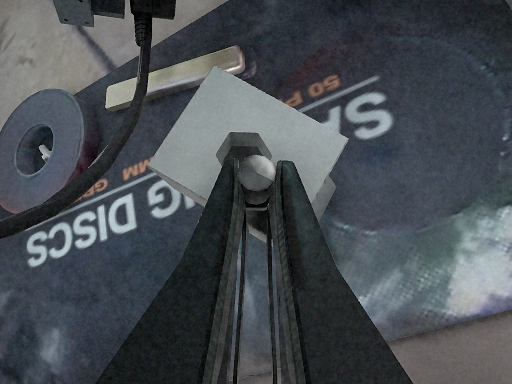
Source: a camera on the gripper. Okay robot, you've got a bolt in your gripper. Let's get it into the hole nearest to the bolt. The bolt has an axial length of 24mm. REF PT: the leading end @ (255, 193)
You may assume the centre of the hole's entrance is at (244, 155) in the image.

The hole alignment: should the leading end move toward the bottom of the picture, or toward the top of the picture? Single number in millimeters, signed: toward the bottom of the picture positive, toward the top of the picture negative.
-12

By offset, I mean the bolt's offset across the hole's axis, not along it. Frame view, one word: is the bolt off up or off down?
down

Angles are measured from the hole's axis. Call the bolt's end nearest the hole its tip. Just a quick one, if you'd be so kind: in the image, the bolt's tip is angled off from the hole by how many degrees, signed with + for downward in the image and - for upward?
+1.5°

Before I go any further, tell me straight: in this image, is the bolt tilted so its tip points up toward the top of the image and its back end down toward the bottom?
No
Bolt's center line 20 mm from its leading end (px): (257, 177)
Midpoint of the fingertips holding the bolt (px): (255, 178)
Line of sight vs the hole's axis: 16.1°
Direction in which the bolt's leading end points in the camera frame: [-0.02, 0.20, 0.98]
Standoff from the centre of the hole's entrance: 2 mm
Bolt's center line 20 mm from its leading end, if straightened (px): (256, 179)
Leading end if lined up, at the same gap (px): (243, 153)
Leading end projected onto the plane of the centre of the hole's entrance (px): (255, 194)
